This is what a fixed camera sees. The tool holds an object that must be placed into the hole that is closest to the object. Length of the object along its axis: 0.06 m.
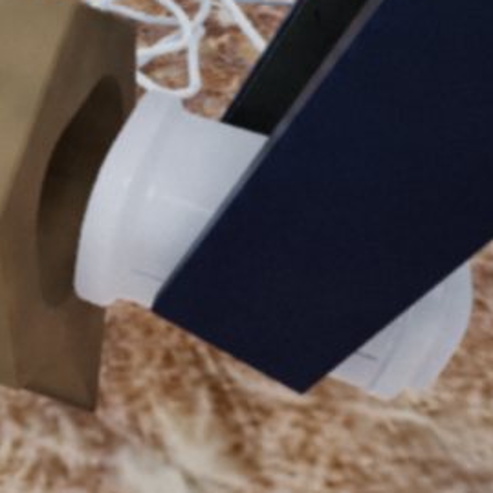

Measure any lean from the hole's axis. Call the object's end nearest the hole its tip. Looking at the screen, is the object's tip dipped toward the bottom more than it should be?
No

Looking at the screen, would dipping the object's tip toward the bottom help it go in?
Yes

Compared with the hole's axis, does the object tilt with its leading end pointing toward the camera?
yes

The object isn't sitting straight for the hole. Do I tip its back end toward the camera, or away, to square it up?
Toward

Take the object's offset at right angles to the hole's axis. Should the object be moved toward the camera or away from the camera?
toward the camera

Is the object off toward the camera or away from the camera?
away from the camera

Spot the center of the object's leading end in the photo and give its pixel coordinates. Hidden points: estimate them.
x=115, y=188

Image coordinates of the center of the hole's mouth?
x=85, y=187

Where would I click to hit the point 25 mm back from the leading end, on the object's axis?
x=242, y=231

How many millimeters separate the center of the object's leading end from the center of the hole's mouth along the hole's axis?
5.0 mm

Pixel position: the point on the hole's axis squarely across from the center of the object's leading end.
x=110, y=192

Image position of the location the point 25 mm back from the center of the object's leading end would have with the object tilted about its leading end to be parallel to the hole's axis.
x=245, y=215

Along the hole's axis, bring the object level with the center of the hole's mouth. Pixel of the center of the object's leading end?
x=92, y=183
